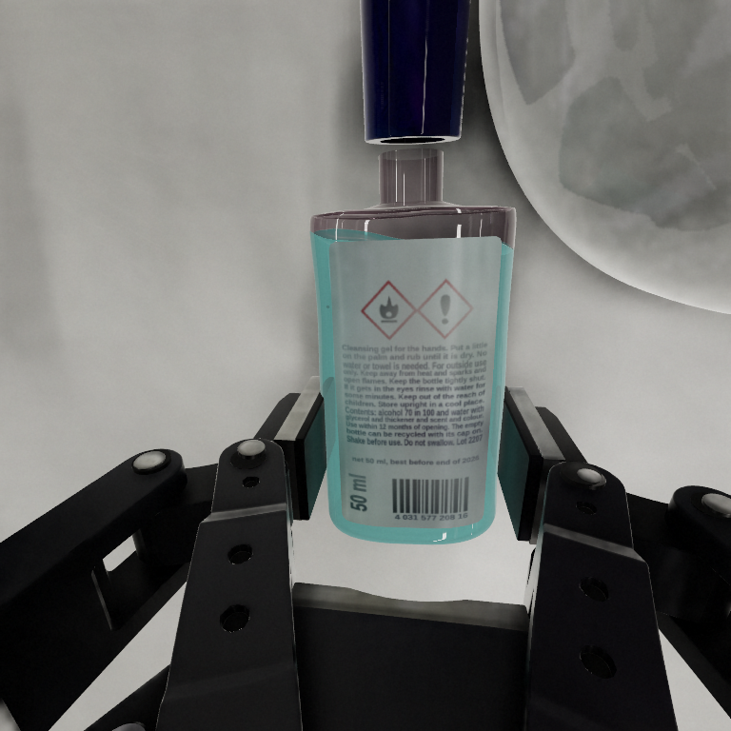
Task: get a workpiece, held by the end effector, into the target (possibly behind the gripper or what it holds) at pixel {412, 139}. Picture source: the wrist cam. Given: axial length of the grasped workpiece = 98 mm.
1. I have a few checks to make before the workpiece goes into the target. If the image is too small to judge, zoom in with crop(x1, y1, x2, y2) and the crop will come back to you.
crop(270, 80, 610, 420)
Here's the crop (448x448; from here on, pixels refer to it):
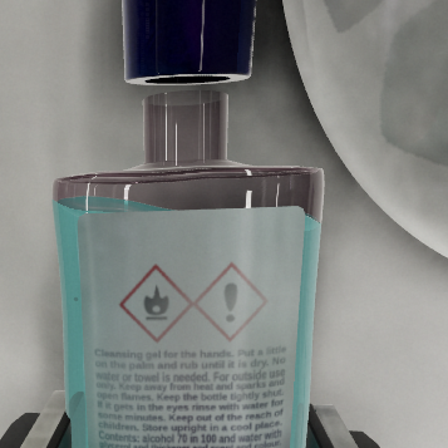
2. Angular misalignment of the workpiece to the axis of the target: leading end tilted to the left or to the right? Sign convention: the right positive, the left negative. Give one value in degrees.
0
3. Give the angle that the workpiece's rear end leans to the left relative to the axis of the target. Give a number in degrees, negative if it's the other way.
0
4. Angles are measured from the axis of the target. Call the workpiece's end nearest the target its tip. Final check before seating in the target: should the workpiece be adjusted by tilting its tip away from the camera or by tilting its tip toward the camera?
It should be adjusted by tilting its tip 5° toward the camera.
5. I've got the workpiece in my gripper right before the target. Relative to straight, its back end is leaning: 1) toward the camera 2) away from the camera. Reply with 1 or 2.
1
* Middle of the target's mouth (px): (187, 79)
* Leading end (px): (185, 98)
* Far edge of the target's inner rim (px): (187, 83)
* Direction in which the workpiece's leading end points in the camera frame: [-0.03, -0.95, -0.30]
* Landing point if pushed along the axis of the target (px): (185, 78)
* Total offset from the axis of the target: 0.18 cm
